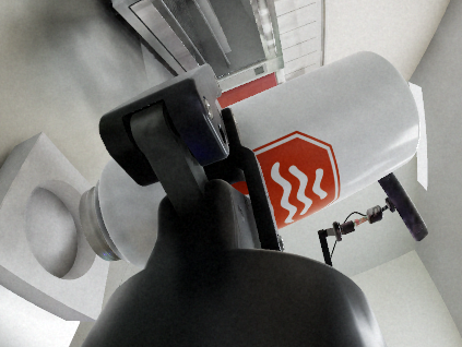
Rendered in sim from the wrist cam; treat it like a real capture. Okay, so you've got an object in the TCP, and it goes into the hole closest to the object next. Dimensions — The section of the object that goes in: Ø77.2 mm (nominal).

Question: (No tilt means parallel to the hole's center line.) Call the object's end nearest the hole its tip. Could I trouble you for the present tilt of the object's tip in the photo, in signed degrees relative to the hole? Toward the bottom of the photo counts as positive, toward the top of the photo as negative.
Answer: +4°
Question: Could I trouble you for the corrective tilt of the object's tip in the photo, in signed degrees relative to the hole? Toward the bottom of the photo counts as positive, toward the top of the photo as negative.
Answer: -4°
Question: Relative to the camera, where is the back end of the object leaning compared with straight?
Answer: Away from the camera
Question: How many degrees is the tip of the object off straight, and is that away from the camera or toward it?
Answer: 10°, toward the camera
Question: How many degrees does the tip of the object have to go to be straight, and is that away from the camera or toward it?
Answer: 10°, away from the camera
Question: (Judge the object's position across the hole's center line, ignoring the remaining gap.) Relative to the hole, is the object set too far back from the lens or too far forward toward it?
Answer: Too far back from the lens, 16 mm.
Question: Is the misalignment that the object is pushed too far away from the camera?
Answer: Yes
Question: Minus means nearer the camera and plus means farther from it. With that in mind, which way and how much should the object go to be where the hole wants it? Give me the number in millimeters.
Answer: -16 mm
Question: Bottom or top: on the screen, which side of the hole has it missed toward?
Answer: bottom
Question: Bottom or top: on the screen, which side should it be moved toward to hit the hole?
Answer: top
